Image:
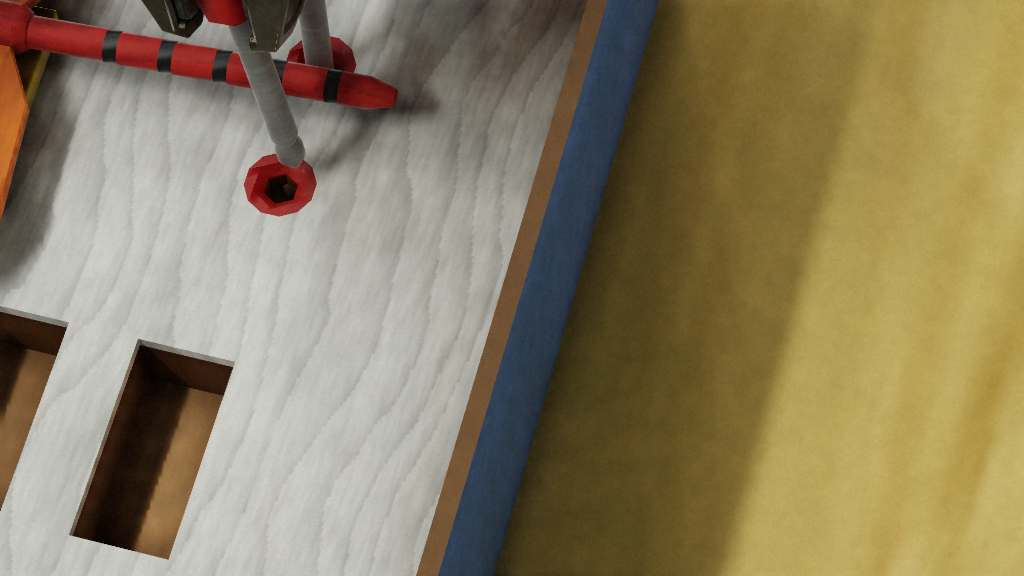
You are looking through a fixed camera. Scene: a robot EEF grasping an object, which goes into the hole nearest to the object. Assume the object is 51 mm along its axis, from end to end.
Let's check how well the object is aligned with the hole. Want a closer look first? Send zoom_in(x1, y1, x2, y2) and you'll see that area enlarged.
zoom_in(190, 10, 430, 250)
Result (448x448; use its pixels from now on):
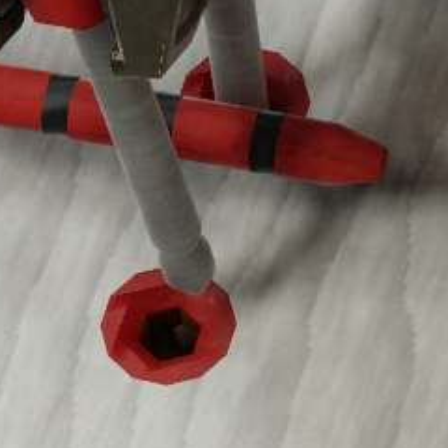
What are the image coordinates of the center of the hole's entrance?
[168, 324]
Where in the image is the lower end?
[196, 287]
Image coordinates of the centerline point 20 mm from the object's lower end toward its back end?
[141, 139]
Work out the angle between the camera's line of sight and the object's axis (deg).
35
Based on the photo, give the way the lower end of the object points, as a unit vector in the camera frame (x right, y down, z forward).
[0.14, 0.50, 0.85]
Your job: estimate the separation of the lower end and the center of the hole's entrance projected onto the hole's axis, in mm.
3.3
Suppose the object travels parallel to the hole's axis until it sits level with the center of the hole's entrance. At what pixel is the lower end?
[199, 308]
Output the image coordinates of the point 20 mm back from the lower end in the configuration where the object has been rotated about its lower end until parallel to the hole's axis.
[174, 154]
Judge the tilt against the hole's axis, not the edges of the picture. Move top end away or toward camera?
toward
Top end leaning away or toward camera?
away
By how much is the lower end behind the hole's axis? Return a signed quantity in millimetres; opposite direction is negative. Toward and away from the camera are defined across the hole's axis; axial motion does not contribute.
1.0
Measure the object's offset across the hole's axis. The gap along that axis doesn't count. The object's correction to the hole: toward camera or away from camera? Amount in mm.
Toward camera, 1.0 mm.
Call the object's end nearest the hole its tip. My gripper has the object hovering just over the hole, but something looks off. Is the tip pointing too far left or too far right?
Too far right.
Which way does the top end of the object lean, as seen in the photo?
Left
